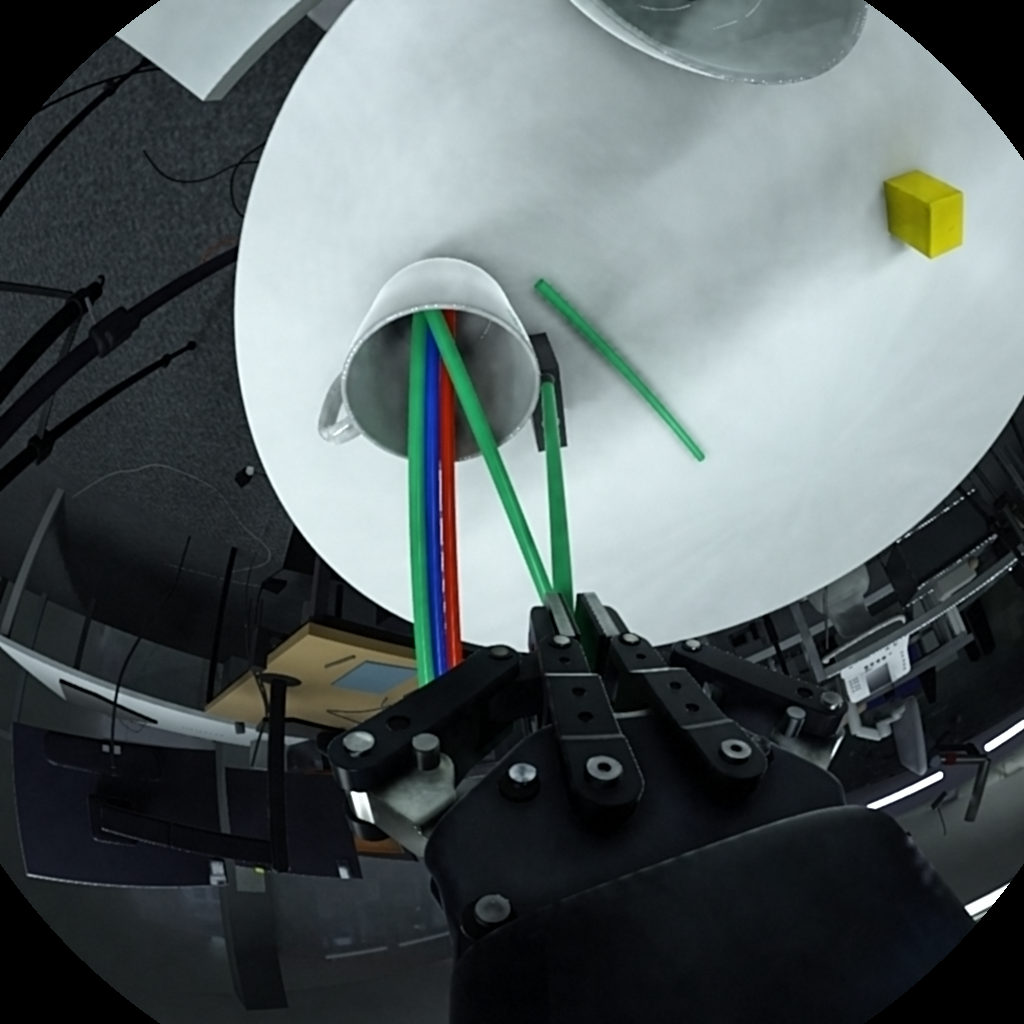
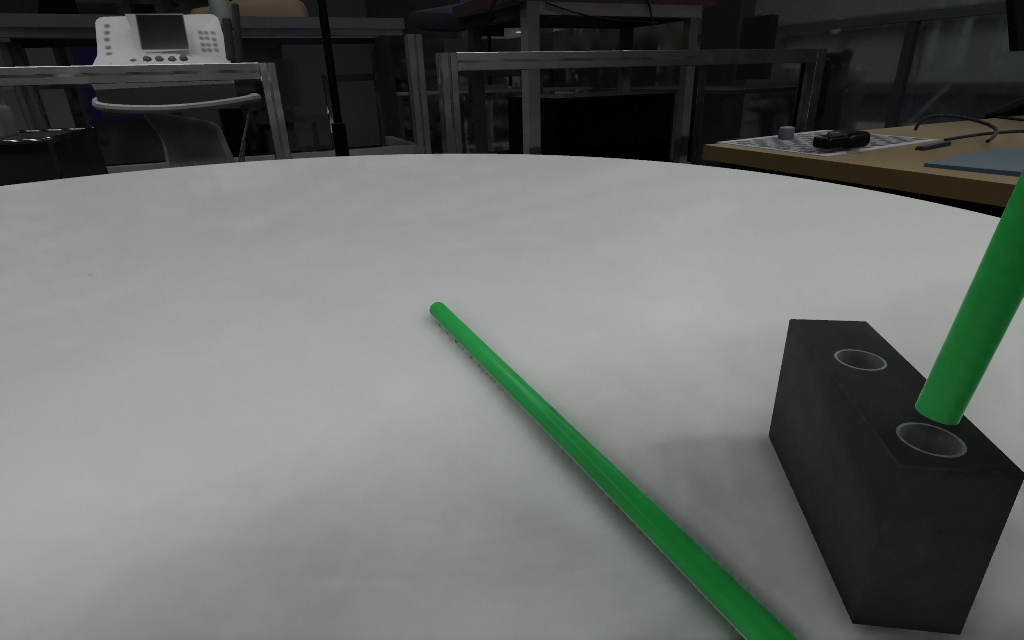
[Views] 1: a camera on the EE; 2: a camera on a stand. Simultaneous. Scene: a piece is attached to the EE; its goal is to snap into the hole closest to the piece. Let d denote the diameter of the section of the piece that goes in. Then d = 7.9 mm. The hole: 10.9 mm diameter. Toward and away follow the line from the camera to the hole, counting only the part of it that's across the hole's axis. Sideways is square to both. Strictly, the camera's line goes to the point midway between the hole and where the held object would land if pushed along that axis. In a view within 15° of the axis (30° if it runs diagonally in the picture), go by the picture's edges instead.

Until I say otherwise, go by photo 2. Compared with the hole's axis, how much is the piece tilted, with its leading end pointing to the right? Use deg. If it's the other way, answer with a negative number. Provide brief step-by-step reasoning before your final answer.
Leading end at (936, 413)
30 mm back along its center line: (1005, 273)
If it were straight, that would be at (981, 271)
The difference has a component of 24.2 px to the right
At about 7.17 px/mm, that's 24.2 / 7.17 = 3.4 mm
Its back end leans asin(3.4 / 30) = 7° that way, so its leading end points to the left
Final answer: -7
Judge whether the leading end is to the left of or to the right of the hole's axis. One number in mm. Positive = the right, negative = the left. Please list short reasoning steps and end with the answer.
Leading end at (936, 413), hole at (930, 439)
Gap along the axis ≈ 6.0 mm
Pushed straight in, it lands at (928, 438)
Its miss has a component of 2.0 px to the left
Scale that way ≈ 6.15 px/mm
Offset = 2.0 / 6.15 = 0.3 mm
Final answer: -0.3
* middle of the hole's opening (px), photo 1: (544, 381)
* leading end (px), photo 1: (547, 387)
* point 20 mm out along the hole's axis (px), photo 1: (551, 401)
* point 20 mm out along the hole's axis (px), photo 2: (958, 351)
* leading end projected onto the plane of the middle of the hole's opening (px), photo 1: (545, 381)
